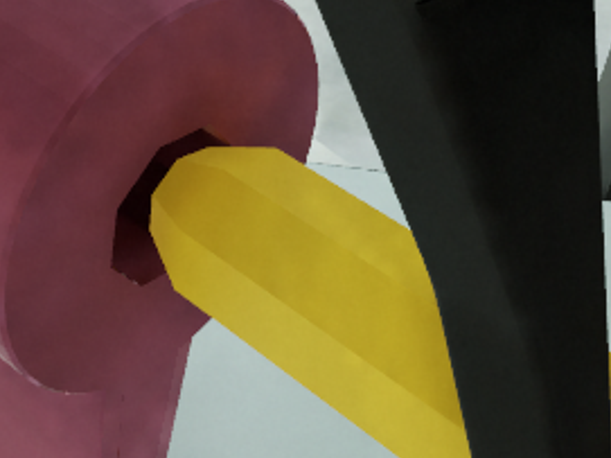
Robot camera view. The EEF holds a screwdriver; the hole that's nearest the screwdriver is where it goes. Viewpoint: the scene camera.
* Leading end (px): (189, 196)
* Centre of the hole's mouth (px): (174, 207)
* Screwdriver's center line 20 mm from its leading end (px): (318, 284)
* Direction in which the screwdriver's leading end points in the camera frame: [-0.65, -0.51, 0.56]
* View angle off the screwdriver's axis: 53°
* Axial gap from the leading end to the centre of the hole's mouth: 1.0 mm
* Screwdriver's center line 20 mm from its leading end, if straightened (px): (328, 288)
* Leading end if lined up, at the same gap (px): (181, 211)
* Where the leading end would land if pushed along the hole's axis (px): (182, 192)
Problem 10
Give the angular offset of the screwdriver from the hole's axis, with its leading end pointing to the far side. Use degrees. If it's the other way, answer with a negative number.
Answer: 7
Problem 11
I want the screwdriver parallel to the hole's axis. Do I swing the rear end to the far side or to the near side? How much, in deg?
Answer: 7° to the far side
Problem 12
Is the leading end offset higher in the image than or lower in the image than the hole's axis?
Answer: Higher
